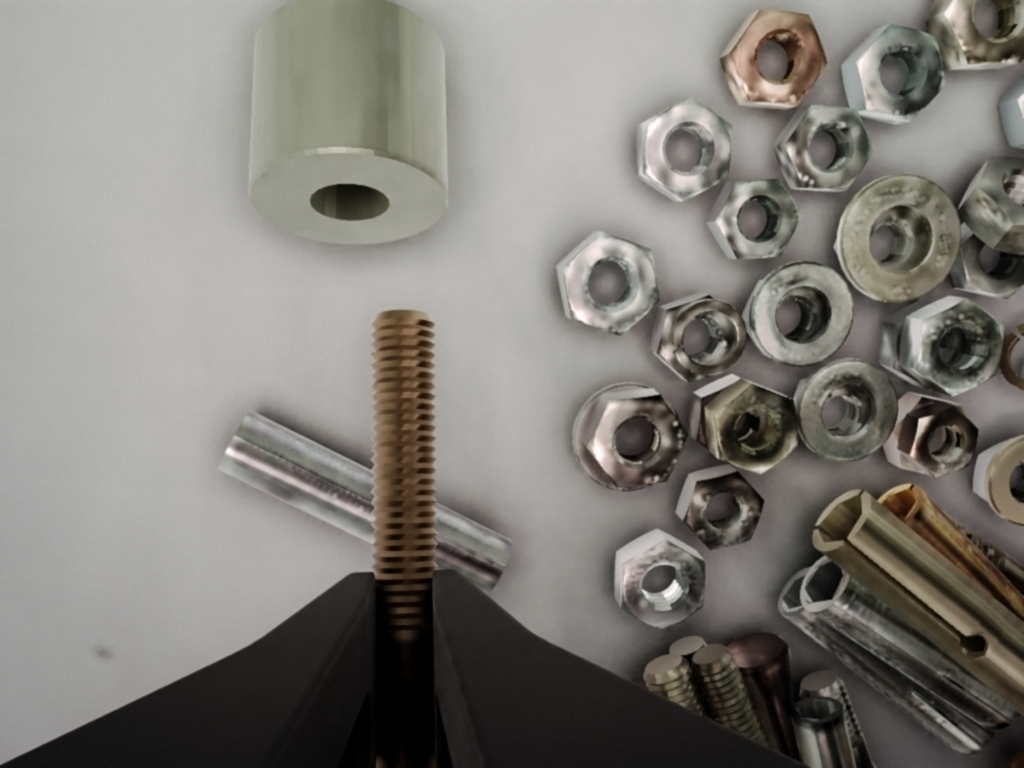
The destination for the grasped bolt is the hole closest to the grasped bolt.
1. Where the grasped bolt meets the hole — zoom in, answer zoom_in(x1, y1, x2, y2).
zoom_in(190, 10, 720, 540)
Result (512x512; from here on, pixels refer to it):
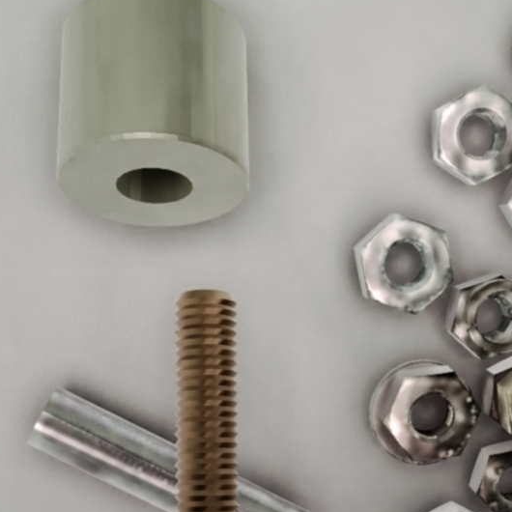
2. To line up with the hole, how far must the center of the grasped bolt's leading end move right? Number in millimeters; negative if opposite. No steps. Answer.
-6.5
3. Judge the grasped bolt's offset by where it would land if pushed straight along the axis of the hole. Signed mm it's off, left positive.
-6.5 mm
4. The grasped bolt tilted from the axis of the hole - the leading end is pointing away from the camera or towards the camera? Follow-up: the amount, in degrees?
towards, 8 degrees
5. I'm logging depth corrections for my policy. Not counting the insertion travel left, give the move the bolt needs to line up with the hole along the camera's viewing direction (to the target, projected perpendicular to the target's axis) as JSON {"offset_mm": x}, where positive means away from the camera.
{"offset_mm": 3.4}
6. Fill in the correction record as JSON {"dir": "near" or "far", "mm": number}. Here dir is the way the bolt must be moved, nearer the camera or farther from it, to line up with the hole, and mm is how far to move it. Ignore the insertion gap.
{"dir": "far", "mm": 3.4}
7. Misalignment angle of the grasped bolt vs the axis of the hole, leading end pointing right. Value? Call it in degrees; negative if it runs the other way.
0
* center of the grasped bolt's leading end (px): (205, 295)
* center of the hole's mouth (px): (154, 186)
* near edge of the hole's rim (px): (153, 167)
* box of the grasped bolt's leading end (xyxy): [174, 287, 236, 301]
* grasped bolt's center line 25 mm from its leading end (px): (207, 496)
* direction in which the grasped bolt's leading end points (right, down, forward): [-0.03, -0.99, 0.15]
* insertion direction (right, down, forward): [-0.04, -0.96, 0.29]
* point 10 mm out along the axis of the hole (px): (153, 255)
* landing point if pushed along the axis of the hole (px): (204, 175)
